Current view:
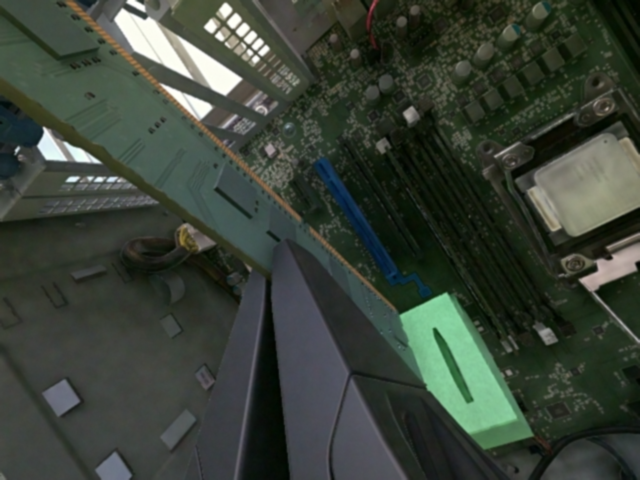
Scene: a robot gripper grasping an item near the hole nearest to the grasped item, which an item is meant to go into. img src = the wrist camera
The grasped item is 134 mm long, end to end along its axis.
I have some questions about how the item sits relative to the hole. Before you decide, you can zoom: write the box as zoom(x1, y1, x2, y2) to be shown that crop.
zoom(230, 90, 620, 480)
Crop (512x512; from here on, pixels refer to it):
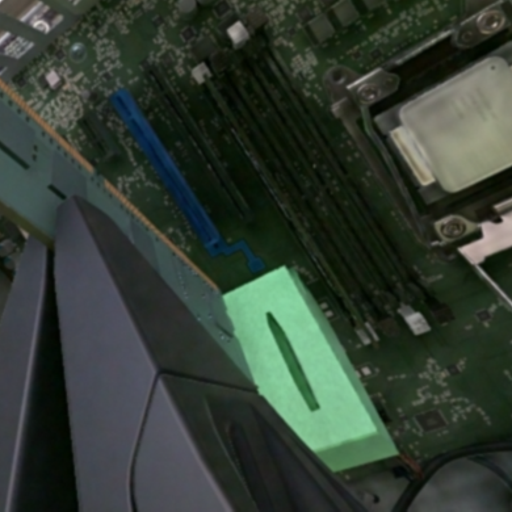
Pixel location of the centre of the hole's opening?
[289, 356]
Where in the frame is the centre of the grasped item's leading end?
[235, 334]
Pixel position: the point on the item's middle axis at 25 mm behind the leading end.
[192, 297]
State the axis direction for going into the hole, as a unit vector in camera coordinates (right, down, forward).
[0.60, 0.57, 0.57]
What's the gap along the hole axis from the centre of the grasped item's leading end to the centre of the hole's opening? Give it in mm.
24.7 mm
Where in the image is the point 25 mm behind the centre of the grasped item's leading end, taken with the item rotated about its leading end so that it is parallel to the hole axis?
[193, 298]
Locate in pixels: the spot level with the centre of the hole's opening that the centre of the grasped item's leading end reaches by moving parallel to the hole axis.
[267, 361]
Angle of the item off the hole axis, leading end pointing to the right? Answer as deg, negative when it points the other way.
+1
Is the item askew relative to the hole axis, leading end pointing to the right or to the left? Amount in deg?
1° right
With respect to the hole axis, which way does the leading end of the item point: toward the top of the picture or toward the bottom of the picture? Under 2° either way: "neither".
neither
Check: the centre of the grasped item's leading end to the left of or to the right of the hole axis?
Left
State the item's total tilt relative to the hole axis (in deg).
1
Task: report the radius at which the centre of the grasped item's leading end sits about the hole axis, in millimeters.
7.2
